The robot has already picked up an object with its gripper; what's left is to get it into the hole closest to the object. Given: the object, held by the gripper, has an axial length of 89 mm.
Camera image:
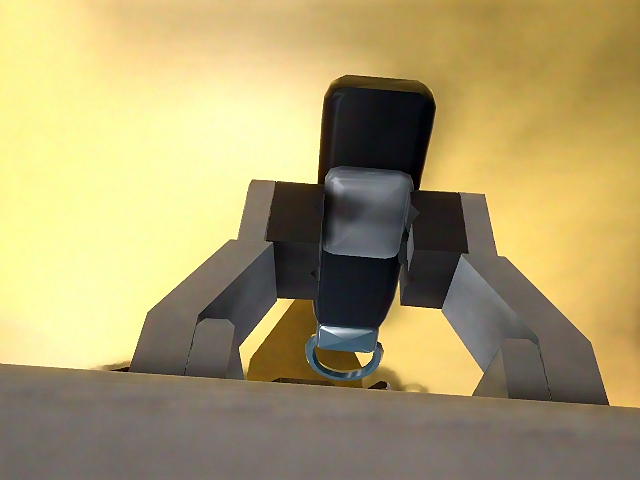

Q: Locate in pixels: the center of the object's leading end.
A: (340, 378)

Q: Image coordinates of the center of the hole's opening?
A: (303, 391)

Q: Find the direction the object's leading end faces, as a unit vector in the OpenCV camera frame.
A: [-0.05, 0.74, 0.67]

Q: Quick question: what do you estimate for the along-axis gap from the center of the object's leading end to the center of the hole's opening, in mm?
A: 13.0 mm

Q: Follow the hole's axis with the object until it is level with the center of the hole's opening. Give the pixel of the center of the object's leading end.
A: (337, 402)

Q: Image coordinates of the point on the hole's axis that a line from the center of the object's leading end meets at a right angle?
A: (304, 366)

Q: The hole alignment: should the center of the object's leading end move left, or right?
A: Left

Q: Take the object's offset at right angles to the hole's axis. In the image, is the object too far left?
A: No

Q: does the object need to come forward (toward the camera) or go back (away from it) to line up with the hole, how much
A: back, 2.8 mm

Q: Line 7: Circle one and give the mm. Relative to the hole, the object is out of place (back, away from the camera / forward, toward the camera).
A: Forward, toward the camera, 2.8 mm

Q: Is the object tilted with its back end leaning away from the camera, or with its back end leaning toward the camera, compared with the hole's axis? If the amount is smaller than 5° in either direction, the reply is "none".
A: none
